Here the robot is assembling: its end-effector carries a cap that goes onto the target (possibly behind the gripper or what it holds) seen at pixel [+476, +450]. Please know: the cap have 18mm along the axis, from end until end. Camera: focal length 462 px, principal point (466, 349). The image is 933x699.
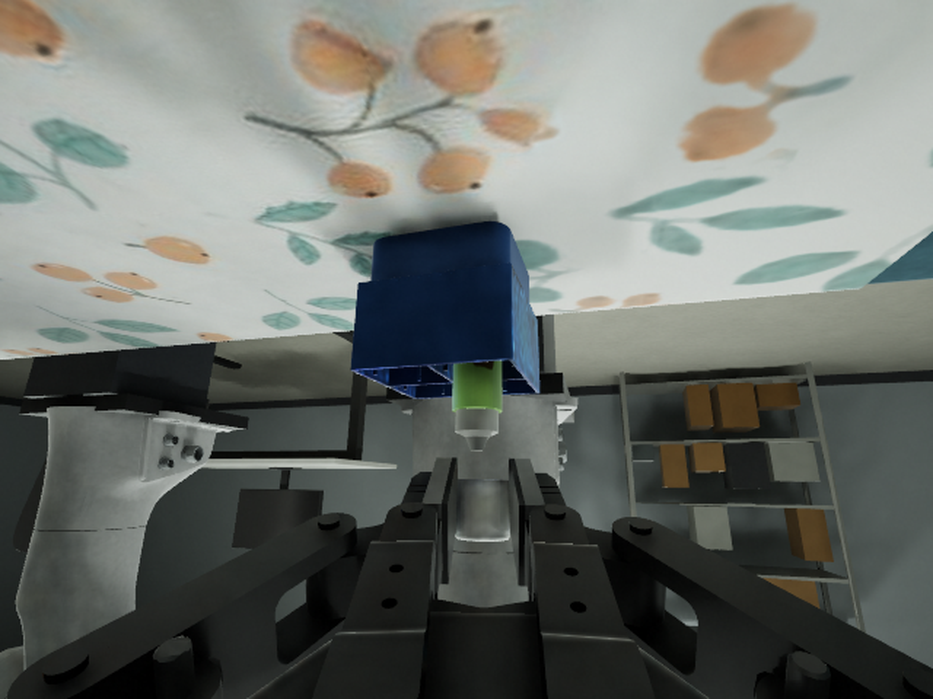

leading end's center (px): (482, 480)
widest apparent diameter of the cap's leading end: 53 px
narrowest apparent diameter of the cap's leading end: 2 px
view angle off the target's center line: 86°
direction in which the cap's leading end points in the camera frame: [0.01, -0.95, 0.30]
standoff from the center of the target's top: 10 mm
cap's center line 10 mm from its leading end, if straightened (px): (482, 511)
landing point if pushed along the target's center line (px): (482, 450)
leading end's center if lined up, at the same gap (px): (476, 480)
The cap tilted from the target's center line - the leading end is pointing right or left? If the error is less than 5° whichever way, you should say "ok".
ok
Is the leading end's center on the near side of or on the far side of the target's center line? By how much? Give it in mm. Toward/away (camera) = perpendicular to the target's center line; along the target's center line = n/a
Can't tell exactly from this view: somewhere between 22 mm to the near side and 8 mm to the far side. A closer look or another angle would help.
